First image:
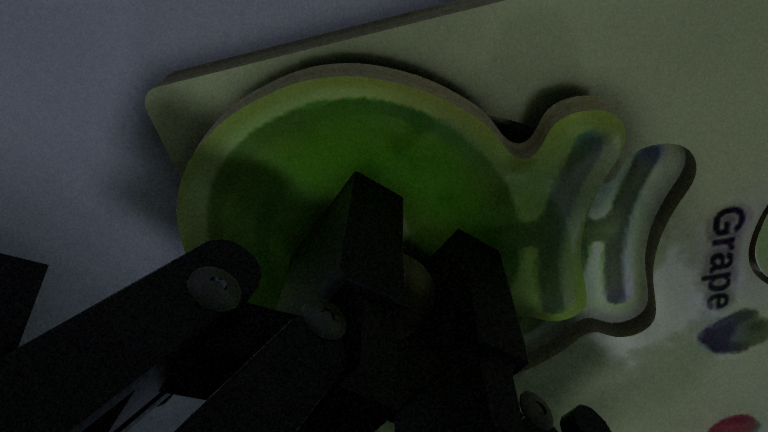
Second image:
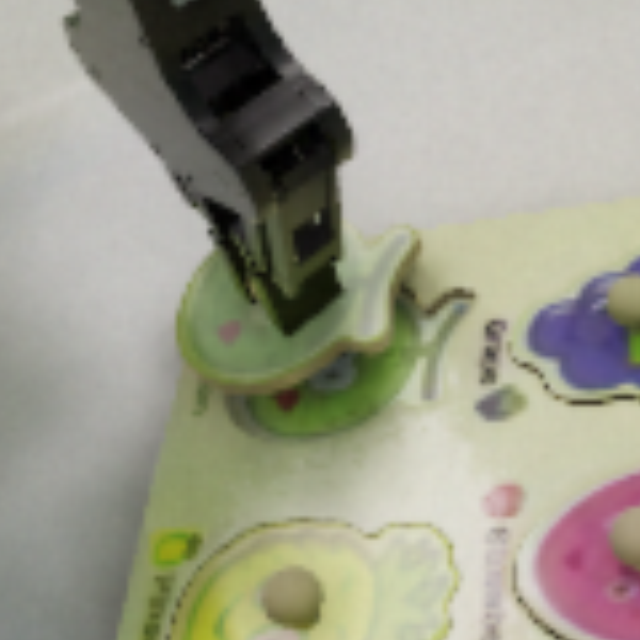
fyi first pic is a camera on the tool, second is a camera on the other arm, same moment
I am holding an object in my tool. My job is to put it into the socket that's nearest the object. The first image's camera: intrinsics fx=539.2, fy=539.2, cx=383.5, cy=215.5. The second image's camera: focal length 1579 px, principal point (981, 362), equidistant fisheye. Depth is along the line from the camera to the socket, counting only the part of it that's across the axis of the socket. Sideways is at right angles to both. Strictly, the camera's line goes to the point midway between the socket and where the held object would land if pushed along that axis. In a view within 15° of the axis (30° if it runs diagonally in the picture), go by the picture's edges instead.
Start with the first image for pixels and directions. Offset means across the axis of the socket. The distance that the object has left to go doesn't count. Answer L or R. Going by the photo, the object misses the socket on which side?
L

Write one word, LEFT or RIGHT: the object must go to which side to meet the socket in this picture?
RIGHT

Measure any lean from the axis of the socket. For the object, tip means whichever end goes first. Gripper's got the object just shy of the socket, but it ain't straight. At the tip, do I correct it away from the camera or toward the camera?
Away

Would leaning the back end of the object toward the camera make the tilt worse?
No

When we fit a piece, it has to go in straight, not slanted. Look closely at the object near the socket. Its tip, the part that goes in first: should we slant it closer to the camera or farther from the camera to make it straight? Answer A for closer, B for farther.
B

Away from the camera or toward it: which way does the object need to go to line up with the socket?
away

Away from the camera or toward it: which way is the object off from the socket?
toward
